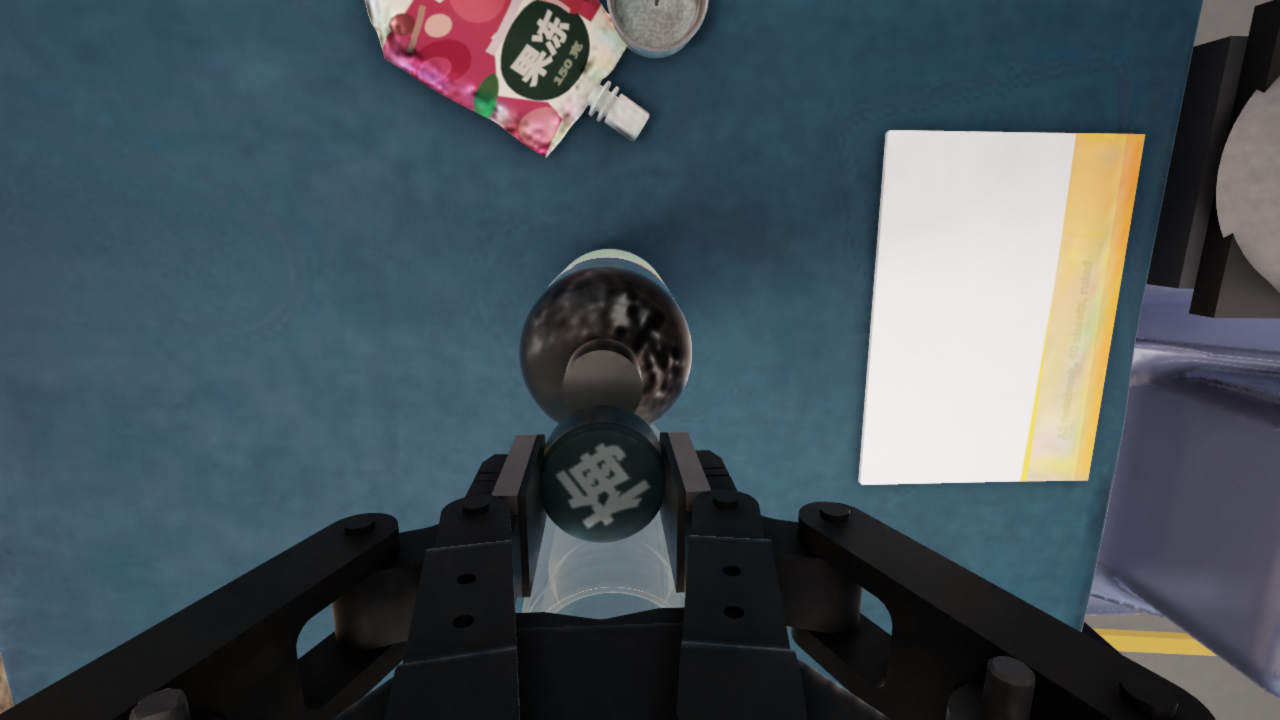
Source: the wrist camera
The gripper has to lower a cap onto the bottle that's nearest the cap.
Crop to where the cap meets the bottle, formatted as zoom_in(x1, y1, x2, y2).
zoom_in(430, 250, 740, 560)
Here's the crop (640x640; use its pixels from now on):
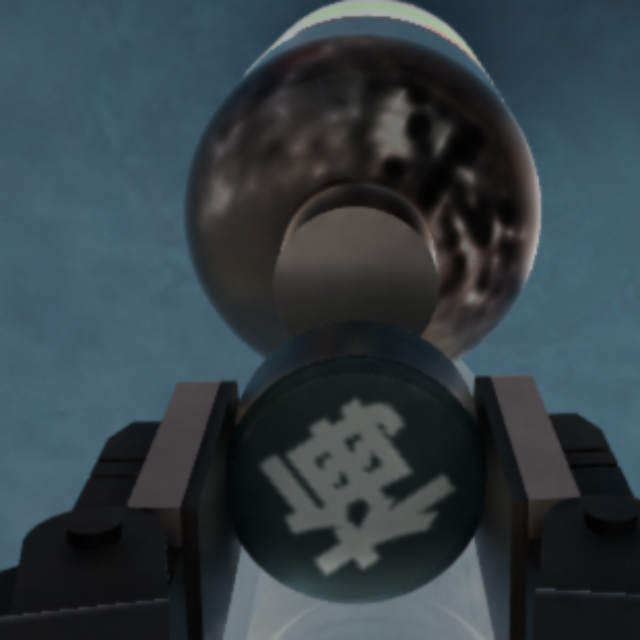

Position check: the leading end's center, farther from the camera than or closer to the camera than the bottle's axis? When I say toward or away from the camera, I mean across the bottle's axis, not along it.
farther

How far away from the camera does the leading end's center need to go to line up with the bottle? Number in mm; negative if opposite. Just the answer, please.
-9.3
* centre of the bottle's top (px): (356, 287)
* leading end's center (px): (357, 436)
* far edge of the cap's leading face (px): (349, 547)
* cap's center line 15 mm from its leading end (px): (356, 488)
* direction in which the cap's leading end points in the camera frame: [-0.05, -0.23, 0.97]
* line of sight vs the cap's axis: 22°
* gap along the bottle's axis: 33.2 mm
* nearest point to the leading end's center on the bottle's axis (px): (349, 363)
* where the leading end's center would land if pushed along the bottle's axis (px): (362, 349)
